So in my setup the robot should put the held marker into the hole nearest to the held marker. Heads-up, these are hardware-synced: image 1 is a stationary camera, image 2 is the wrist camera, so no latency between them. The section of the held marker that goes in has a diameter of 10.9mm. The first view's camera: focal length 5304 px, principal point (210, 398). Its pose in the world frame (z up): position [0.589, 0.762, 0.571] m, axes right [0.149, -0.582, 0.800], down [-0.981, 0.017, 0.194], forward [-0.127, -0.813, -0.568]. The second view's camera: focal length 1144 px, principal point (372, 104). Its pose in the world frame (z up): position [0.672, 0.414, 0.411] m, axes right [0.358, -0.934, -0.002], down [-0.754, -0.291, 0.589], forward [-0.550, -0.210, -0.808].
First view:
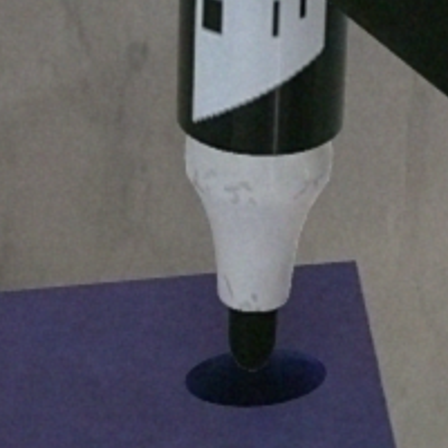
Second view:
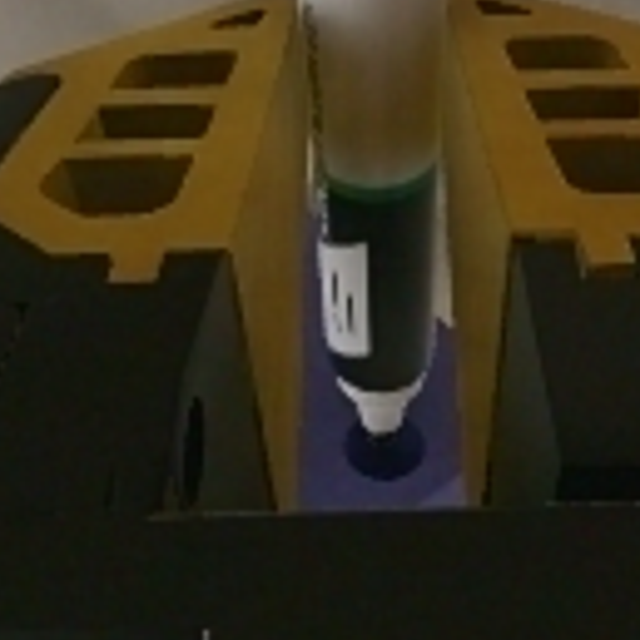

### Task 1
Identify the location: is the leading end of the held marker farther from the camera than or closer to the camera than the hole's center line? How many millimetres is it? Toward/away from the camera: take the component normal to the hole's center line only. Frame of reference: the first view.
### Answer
closer, 0.1 mm
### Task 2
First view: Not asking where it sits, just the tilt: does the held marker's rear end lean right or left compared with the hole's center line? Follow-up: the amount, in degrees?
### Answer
right, 6°
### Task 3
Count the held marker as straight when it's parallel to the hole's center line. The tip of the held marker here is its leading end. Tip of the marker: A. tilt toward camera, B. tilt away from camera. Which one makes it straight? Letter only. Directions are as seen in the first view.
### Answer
A
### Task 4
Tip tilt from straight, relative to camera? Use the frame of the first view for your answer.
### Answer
5° away from the camera.
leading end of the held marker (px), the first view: (250, 368)
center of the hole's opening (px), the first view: (255, 377)
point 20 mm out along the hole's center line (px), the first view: (240, 178)
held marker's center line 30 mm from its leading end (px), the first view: (261, 79)
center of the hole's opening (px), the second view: (384, 445)
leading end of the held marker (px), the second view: (382, 441)
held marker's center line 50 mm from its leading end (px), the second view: (378, 243)
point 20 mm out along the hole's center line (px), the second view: (385, 362)
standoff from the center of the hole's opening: 0.9 mm
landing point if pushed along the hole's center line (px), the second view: (382, 444)
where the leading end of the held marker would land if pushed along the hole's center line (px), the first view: (251, 378)
